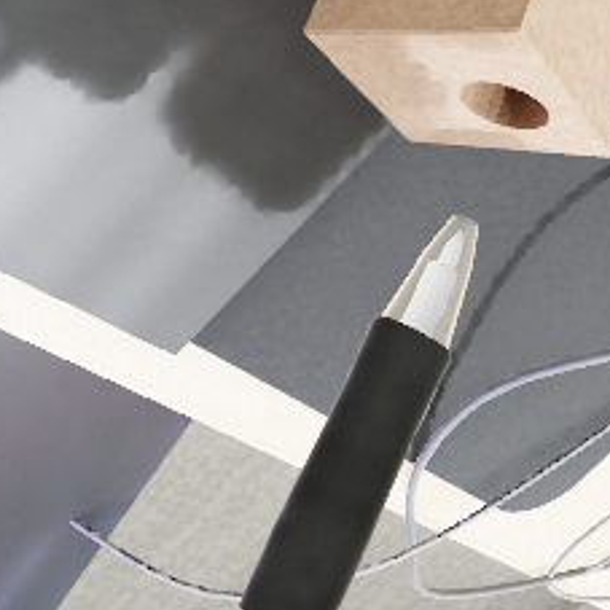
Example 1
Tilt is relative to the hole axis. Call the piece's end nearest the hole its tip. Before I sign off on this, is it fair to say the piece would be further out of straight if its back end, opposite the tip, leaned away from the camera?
Yes

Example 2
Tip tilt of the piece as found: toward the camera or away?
As found, the tip is tilted 3.7° toward the camera.

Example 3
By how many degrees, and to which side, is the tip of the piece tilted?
5.8° to the right

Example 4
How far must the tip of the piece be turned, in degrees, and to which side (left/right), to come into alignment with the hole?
5.8 degrees, left
